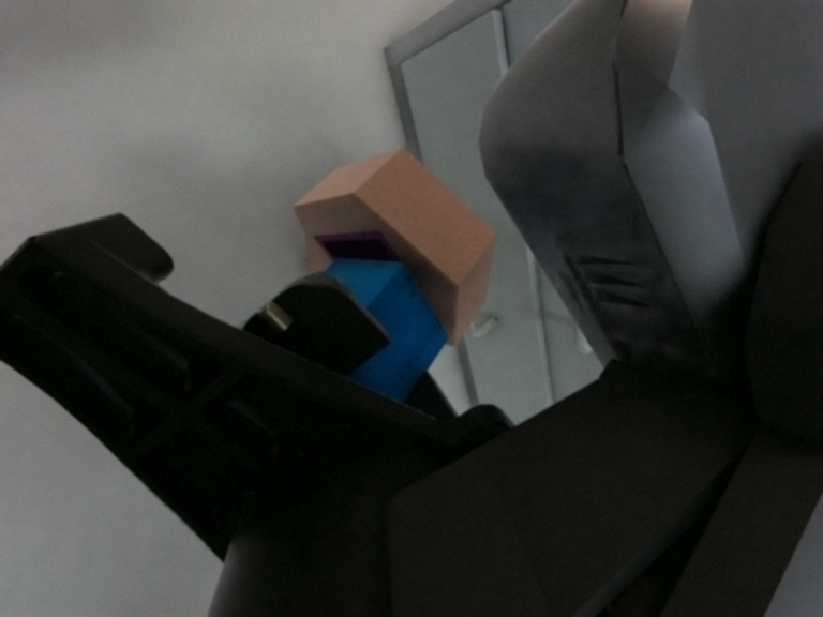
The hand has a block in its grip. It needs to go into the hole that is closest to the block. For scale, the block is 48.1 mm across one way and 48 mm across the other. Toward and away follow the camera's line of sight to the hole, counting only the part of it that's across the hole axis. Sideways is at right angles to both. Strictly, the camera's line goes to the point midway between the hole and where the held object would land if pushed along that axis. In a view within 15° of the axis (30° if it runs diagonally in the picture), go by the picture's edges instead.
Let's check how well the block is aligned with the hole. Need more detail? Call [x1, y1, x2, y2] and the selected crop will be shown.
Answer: [290, 120, 610, 440]
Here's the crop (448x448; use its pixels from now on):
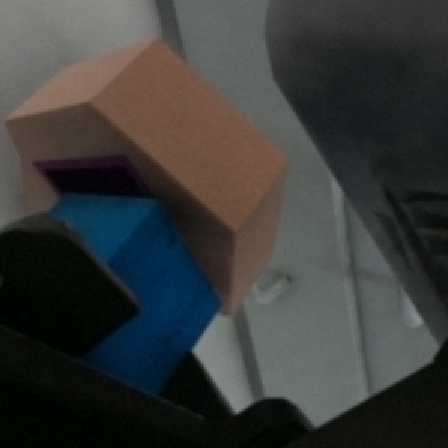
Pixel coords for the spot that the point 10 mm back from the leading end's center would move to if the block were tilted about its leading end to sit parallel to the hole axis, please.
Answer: (126, 268)
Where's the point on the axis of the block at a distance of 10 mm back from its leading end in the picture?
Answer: (126, 268)
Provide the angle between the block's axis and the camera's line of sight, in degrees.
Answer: 66°
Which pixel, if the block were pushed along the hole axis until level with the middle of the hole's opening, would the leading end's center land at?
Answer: (148, 241)
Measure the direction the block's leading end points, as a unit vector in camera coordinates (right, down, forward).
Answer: [0.55, -0.72, 0.41]
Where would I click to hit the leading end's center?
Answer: (143, 247)
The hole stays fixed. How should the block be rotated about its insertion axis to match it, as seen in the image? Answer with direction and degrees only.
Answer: counterclockwise 3 degrees
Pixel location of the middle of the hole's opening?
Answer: (119, 223)
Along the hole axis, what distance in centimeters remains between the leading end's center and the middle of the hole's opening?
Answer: 0.3 cm
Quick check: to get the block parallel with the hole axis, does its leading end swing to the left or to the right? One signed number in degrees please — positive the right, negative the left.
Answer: 1
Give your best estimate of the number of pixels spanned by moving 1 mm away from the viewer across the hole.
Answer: 1.2
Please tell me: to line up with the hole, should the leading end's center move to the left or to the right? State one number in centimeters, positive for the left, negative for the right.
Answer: 1.2
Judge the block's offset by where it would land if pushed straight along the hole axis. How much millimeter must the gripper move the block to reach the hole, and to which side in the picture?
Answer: 12 mm to the left
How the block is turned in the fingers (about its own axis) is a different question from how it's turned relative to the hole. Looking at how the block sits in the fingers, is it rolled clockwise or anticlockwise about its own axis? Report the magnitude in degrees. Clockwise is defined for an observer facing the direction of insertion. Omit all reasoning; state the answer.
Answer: clockwise, 14°
